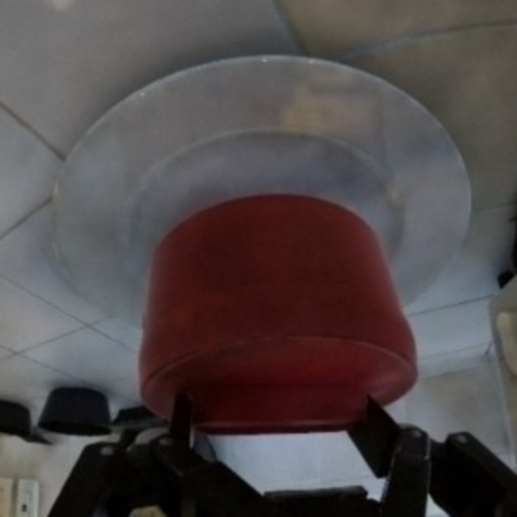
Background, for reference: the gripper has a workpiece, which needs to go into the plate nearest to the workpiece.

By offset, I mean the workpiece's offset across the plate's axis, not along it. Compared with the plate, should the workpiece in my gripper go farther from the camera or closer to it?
It should go closer to the camera.
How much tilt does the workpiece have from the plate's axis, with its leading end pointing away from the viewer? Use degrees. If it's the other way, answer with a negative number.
1
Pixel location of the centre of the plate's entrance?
x=266, y=260
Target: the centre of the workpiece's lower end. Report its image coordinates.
x=267, y=282
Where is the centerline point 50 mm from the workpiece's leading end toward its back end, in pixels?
x=276, y=376
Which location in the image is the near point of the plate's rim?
x=240, y=68
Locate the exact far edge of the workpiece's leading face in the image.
x=272, y=336
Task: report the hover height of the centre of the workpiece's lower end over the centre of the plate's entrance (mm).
10 mm
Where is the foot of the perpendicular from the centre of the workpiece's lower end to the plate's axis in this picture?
x=267, y=276
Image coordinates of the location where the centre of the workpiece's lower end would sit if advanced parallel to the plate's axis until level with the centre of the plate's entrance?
x=266, y=267
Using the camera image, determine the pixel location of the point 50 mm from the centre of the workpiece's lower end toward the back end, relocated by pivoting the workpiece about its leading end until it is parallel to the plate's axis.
x=275, y=377
